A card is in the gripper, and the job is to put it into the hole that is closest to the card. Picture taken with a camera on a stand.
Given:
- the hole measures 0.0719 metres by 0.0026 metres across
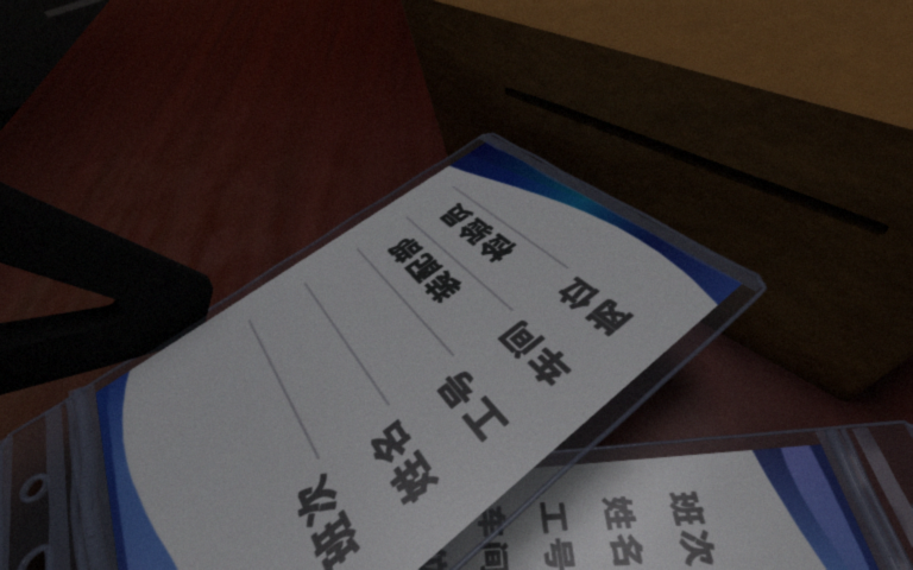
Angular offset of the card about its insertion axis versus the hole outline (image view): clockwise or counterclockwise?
counterclockwise
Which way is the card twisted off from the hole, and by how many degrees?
Counterclockwise, 5°
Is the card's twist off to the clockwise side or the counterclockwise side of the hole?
counterclockwise
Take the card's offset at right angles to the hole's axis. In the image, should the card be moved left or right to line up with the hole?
Right
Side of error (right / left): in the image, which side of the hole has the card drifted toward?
Left
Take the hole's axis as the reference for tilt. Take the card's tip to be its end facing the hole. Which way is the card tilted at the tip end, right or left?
Right
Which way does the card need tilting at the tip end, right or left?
Left
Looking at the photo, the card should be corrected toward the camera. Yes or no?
Yes
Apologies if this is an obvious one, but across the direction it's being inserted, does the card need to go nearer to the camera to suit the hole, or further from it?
nearer
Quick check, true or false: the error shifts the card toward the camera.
False
